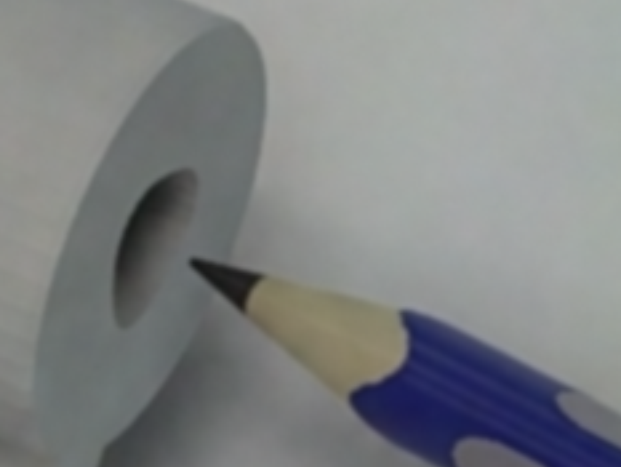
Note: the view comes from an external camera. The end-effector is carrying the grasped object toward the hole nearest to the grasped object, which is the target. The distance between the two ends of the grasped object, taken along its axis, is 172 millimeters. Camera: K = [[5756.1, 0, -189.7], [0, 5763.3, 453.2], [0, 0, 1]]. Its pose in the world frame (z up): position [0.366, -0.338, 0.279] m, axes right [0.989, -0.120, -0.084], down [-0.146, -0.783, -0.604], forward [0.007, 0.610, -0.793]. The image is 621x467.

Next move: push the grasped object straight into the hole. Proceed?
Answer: Not yet. Swing the grasped object's tail end 4.4° toward the top of the picture and 8.3° to the far side, pivoting on its leading end. Then push it straight in.
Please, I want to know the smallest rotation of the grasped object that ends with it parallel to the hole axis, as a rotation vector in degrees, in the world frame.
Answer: [3, 3, 8]
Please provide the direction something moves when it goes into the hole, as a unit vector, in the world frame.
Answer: [-0.78, 0.63, 0.00]
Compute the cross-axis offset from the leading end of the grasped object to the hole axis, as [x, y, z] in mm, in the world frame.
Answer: [0.2, 0.2, -0.3]
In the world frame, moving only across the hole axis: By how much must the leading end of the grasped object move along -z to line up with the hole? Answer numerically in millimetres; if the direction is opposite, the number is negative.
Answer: 0
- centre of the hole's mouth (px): [152, 243]
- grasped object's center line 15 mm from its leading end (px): [410, 377]
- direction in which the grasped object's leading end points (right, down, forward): [-0.75, -0.43, 0.50]
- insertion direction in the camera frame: [-0.84, -0.38, 0.38]
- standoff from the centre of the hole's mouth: 3 mm
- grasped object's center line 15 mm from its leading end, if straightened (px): [433, 363]
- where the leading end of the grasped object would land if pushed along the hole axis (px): [149, 243]
